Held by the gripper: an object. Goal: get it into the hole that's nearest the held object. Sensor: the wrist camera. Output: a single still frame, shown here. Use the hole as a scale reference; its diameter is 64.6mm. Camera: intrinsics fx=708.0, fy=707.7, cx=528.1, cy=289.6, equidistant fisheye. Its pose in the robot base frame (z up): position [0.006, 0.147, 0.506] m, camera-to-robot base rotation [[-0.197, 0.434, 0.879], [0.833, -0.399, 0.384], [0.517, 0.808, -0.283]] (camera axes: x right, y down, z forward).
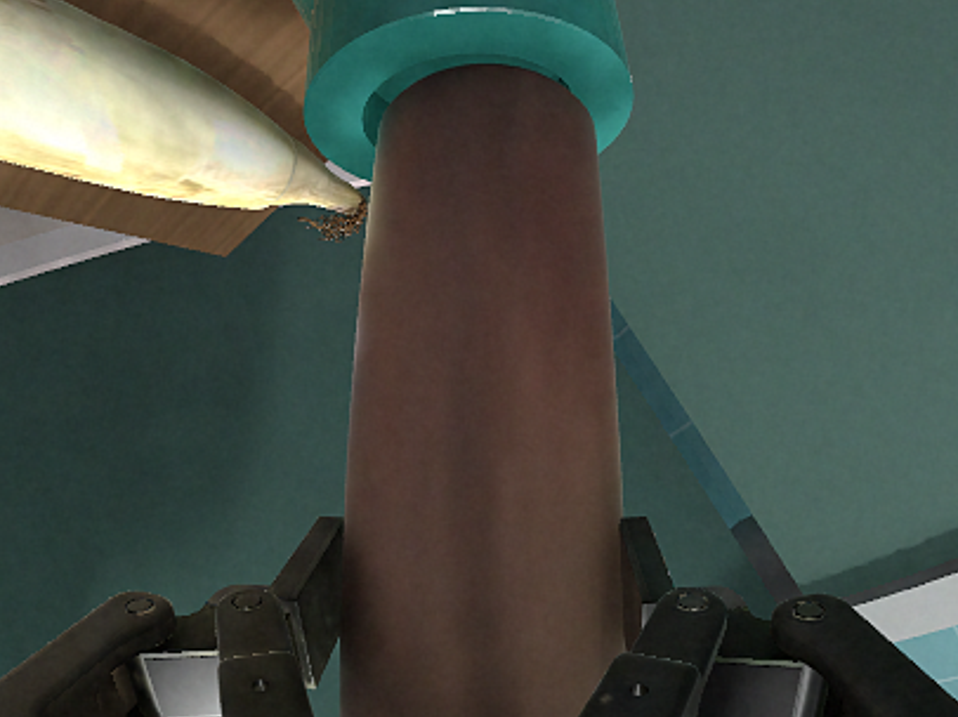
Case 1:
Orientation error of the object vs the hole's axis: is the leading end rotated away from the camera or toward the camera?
away

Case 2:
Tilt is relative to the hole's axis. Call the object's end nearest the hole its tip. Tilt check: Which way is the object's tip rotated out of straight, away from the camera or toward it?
The tip is rotated 7° away from the camera.

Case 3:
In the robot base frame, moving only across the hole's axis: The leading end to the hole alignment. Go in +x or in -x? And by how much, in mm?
+x, 1.7 mm

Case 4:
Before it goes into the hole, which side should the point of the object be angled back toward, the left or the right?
It should be angled back toward the left.

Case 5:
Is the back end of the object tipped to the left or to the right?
left

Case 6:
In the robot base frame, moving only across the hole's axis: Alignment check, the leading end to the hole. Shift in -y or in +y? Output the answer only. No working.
-y

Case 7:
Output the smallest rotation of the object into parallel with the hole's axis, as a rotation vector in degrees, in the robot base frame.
[-6, 5, 3]

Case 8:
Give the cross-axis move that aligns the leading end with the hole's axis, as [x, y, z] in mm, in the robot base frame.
[1.7, -4.2, -2.2]

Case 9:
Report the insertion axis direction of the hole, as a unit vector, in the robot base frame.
[-0.09, 0.42, -0.90]

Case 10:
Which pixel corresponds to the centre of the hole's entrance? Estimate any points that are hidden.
(469, 120)

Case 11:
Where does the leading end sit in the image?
(487, 133)

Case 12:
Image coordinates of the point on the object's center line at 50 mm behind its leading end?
(485, 284)

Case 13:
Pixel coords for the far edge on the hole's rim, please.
(474, 172)

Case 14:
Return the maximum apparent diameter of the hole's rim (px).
215 px

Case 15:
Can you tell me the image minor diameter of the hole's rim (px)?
119 px

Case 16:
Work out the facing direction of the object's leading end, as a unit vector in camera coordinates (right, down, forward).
[-0.02, -0.90, 0.44]

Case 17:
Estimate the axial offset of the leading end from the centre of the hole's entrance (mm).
5.8 mm

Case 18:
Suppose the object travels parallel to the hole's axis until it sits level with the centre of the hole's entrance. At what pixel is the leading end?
(485, 117)
